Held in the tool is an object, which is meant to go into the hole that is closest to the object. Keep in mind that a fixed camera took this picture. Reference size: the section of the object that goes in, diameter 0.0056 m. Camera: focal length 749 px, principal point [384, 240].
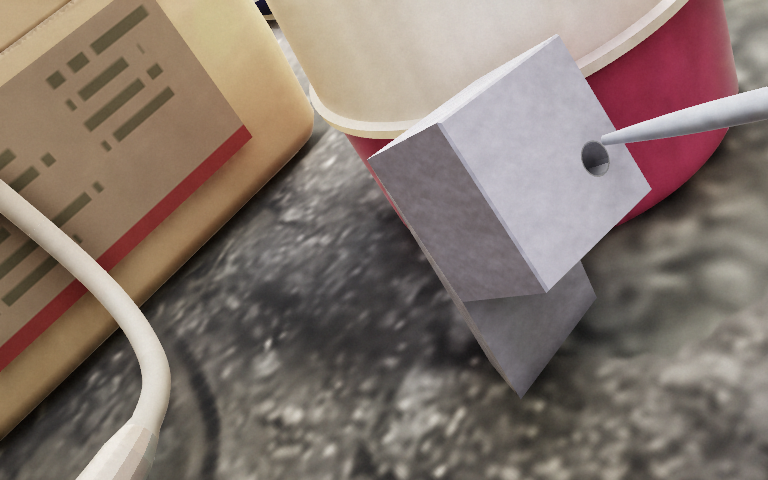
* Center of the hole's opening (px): [595, 158]
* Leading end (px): [604, 140]
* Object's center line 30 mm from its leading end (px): [727, 112]
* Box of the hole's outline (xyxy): [582, 141, 608, 175]
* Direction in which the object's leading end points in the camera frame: [-0.55, 0.07, 0.83]
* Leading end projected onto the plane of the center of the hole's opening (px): [595, 143]

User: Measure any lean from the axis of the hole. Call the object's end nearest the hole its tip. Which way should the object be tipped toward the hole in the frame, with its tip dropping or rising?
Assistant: dropping

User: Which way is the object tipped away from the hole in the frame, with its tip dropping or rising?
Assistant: rising

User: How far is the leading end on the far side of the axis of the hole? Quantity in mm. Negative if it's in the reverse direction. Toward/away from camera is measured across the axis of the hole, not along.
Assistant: 2

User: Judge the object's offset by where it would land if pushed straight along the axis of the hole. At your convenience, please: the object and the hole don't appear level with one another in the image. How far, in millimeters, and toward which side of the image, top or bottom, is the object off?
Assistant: Toward the top, 3 mm

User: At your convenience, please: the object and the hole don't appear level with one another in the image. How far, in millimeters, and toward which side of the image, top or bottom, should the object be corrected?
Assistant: Toward the bottom, 3 mm

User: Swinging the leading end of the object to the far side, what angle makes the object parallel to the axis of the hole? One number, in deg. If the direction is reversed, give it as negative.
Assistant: 5.0
